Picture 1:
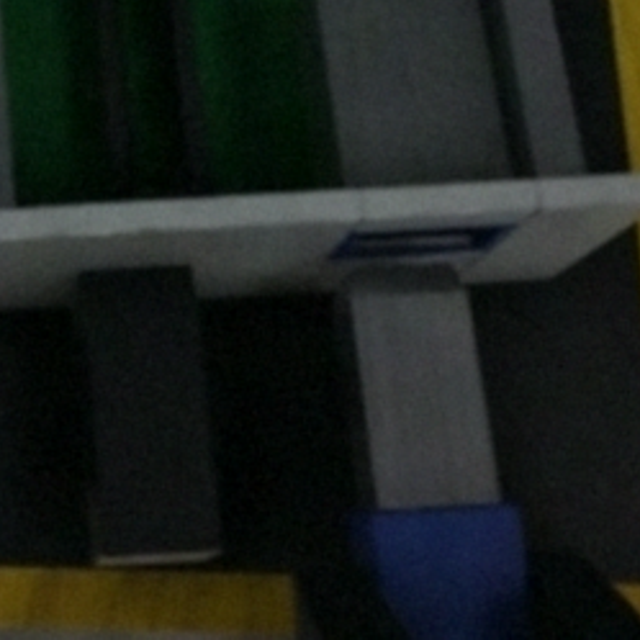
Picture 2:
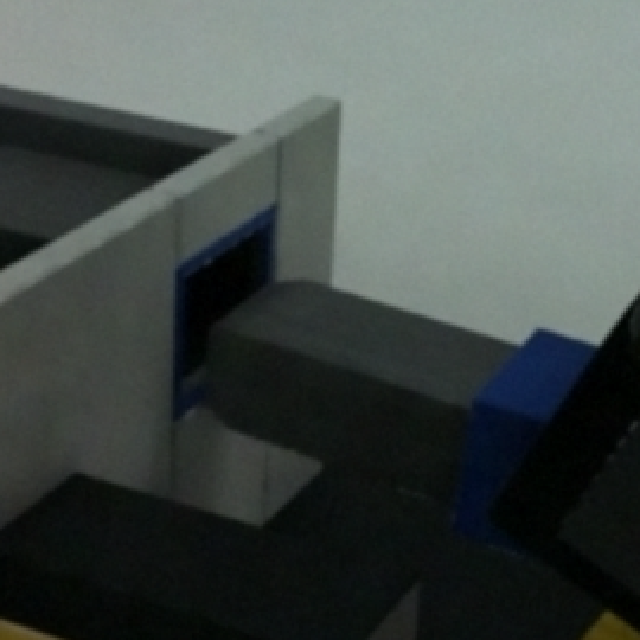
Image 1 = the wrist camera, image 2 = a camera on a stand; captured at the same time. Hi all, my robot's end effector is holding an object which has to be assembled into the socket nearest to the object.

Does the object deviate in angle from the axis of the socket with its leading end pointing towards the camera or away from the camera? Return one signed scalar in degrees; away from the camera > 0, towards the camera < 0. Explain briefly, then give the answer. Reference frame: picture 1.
If it were straight, the object would be seen about 80° from end-on
It's seen about 84° from end-on
Its back end leans 84 - 80 = 4° away from the camera, so its leading end points towards the camera
Answer: -4

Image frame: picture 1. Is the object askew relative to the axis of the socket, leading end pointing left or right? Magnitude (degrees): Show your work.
Leading end at (394, 269)
30 mm back along its center line: (440, 585)
If it were straight, that would be at (444, 585)
The difference has a component of 4.3 px left
At about 10.68 px/mm, that's 4.3 / 10.68 = 0.4 mm
Its back end leans asin(0.4 / 30) = 1° that way, so its leading end points right
Answer: 1 degree right

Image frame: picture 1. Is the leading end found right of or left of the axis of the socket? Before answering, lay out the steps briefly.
Leading end at (394, 269), socket at (421, 242)
Gap along the axis ≈ 2.4 mm
Pushed straight in, it lands at (390, 246)
Its miss has a component of 31.0 px left
Scale that way ≈ 9.99 px/mm
Offset = 31.0 / 9.99 = 3.1 mm
Answer: Left
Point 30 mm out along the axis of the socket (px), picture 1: (473, 556)
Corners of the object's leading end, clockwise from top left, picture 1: (333, 277), (347, 267), (457, 260), (438, 270)
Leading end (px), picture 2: (234, 342)
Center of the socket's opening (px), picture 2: (226, 311)
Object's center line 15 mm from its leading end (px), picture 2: (400, 396)
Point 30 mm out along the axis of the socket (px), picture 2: (567, 396)
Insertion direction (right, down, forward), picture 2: [-0.90, -0.21, 0.37]
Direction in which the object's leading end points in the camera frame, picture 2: [-0.90, -0.27, 0.34]
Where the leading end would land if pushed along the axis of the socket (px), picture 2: (209, 335)
